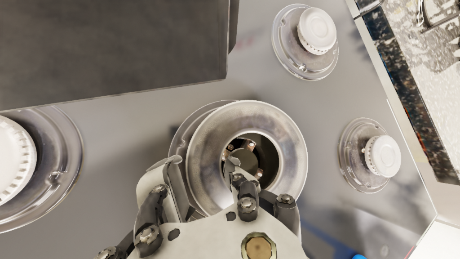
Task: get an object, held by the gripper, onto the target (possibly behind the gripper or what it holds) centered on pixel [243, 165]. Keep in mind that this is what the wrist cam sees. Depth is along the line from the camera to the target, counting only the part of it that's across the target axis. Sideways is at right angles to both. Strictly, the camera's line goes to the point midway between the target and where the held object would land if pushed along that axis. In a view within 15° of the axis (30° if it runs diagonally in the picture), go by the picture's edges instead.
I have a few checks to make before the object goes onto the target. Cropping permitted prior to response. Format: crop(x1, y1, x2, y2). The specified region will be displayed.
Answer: crop(150, 30, 340, 220)
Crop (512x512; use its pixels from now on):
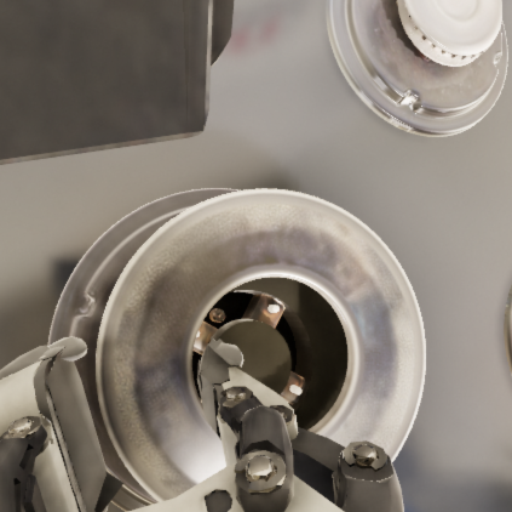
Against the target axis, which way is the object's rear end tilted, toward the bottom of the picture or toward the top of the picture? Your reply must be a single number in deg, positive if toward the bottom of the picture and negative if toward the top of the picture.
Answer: 5
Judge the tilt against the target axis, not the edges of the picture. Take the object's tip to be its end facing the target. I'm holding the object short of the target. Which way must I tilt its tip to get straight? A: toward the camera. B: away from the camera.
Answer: A
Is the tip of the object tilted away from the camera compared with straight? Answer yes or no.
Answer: yes
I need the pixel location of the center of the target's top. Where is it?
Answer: [251, 364]
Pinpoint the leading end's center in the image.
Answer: [272, 358]
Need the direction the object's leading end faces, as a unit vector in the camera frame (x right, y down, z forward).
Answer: [-0.18, 0.03, 0.98]
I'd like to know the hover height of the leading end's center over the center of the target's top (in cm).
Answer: 2.28 cm
